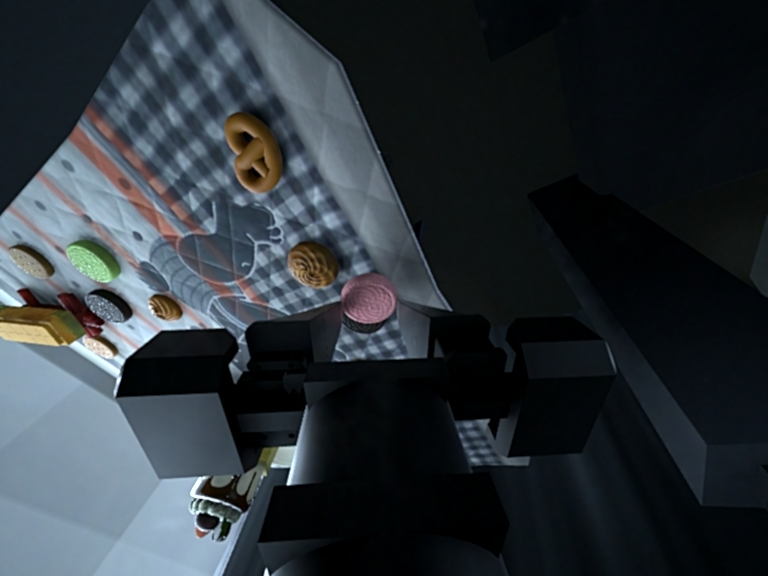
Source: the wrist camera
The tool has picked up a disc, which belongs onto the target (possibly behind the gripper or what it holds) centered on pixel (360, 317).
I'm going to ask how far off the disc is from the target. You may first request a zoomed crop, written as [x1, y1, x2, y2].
[260, 200, 440, 380]
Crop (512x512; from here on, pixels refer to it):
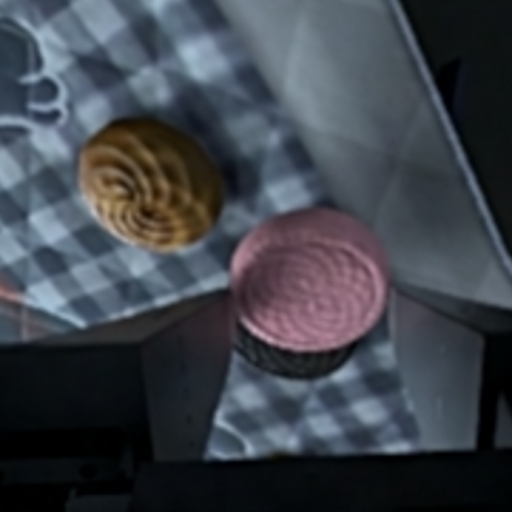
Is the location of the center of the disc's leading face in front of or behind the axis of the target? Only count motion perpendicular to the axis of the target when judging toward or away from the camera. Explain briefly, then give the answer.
Leading end at (311, 269), target at (284, 333)
Gap along the axis ≈ 7.7 mm
Pushed straight on, it lands at (317, 252)
Its miss has a component of 88.1 px toward the viewer
Scale that way ≈ 2.69 px/mm
Offset = 88.1 / 2.69 = 32.8 mm
Answer: in front
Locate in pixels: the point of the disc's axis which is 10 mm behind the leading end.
(311, 295)
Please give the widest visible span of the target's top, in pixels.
140 px
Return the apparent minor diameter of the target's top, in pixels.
99 px
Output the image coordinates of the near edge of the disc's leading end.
(333, 208)
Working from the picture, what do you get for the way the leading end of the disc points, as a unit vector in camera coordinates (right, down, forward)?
[-0.06, -0.60, 0.80]
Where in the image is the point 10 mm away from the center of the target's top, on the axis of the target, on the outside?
(275, 357)
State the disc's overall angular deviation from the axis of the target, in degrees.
14°
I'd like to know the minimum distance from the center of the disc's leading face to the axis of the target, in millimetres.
32.7 mm
